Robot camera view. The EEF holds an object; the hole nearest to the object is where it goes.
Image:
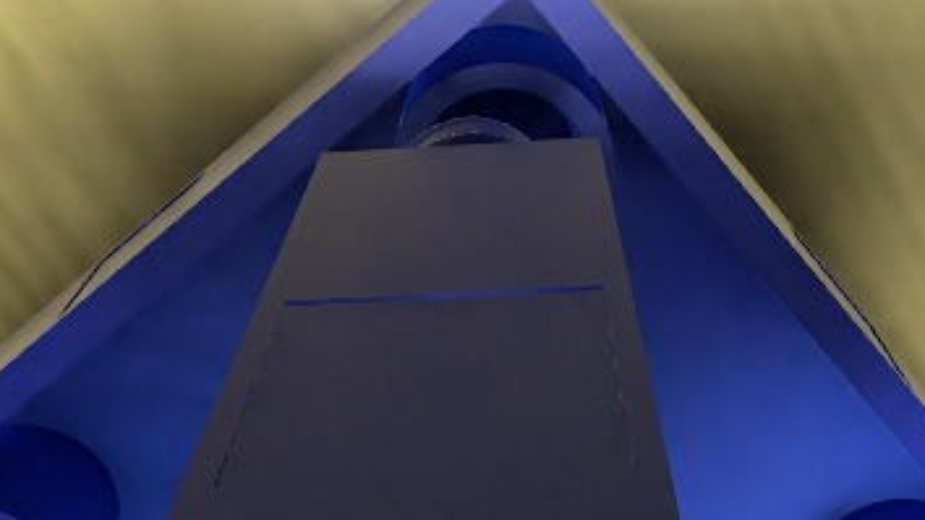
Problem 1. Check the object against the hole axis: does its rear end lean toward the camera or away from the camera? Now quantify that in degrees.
Away, 1°
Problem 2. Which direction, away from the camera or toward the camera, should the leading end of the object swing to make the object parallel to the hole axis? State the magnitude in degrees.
Away, 1°
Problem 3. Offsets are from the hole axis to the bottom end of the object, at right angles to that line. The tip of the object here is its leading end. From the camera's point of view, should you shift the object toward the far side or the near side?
The far side
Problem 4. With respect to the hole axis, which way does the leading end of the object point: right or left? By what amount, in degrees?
0°
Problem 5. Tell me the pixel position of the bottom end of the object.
(473, 189)
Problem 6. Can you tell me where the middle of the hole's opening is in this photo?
(502, 173)
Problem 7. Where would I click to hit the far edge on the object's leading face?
(472, 262)
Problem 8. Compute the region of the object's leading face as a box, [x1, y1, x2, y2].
[395, 114, 552, 262]
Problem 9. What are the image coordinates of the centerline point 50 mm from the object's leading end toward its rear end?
(459, 383)
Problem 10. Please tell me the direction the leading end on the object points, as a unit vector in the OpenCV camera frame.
[0.04, -0.37, 0.93]
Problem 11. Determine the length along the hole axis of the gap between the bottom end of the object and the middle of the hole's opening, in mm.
14.2 mm
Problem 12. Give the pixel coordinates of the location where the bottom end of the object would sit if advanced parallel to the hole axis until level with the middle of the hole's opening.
(475, 155)
